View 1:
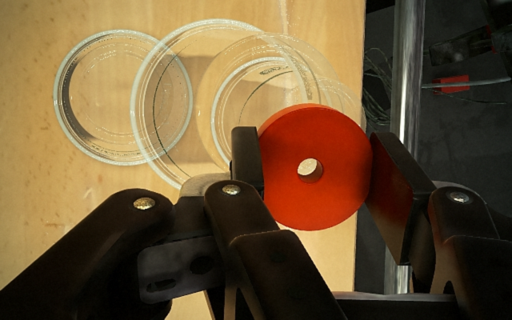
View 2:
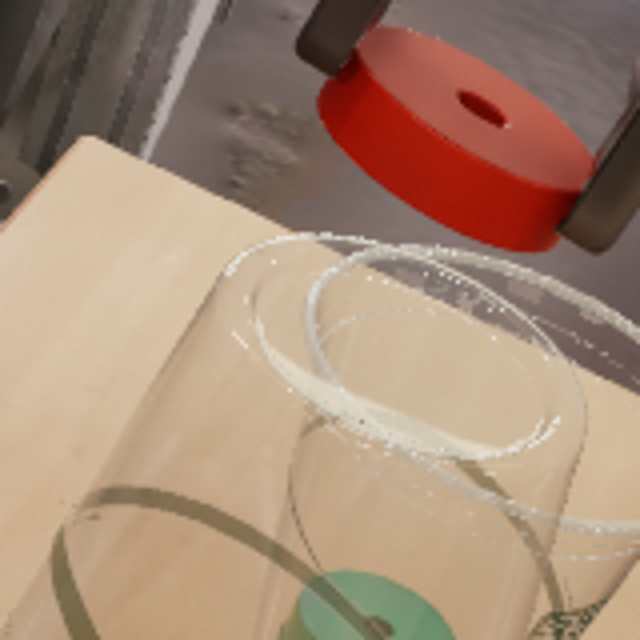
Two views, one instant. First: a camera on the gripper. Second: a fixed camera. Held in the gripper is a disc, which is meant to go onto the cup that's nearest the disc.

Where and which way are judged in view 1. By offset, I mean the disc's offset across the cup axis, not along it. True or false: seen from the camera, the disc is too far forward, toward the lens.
False
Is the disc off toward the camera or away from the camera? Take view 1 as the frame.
away from the camera
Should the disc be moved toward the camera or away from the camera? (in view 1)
toward the camera
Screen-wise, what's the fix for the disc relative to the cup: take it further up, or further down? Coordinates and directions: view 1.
Take it further up on the screen.
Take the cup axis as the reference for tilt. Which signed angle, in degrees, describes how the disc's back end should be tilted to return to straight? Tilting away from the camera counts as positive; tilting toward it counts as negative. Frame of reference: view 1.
+7°
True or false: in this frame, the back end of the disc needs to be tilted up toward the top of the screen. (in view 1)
True
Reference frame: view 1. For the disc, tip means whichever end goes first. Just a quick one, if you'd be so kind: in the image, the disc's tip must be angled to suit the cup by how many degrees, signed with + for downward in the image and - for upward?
+9°
